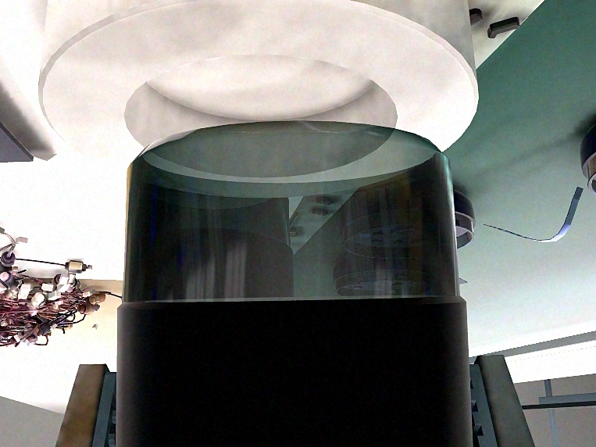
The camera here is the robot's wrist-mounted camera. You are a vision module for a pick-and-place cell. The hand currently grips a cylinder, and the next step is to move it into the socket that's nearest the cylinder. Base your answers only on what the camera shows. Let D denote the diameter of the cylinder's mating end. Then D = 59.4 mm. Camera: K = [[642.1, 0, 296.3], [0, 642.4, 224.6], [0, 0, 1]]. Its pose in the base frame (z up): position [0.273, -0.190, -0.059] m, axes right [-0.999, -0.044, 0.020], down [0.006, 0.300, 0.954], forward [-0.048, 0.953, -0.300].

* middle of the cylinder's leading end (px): (289, 158)
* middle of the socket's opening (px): (262, 128)
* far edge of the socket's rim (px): (264, 177)
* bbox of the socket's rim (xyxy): [125, 54, 397, 177]
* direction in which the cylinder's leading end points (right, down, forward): [-0.02, -0.99, 0.10]
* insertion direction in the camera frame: [-0.02, -0.95, 0.30]
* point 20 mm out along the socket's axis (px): (262, 209)
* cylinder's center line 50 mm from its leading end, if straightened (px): (294, 439)
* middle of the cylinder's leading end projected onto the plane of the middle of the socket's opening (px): (288, 72)
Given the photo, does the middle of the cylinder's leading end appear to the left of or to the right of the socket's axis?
right
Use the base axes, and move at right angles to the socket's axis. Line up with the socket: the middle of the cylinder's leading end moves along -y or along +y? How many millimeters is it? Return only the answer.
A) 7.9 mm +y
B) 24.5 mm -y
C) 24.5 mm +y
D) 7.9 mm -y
C
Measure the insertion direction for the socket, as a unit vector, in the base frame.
[0.00, 0.00, -1.00]
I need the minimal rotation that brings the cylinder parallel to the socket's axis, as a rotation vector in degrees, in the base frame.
[12, 0, 0]
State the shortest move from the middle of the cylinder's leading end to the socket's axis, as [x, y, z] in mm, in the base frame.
[5.2, 24.5, 0.0]
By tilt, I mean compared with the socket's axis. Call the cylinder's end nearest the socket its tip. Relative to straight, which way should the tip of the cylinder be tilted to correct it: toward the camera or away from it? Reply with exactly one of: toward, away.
away
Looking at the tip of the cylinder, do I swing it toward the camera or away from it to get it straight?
Away
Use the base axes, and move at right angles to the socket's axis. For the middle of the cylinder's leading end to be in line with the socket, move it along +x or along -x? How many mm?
+x, 5.2 mm
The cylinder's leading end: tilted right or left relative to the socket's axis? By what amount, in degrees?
0°
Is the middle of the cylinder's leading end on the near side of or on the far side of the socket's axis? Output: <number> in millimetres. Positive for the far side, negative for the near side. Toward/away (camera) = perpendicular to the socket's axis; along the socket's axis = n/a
-24.4
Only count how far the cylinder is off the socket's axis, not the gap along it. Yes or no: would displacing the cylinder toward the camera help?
No
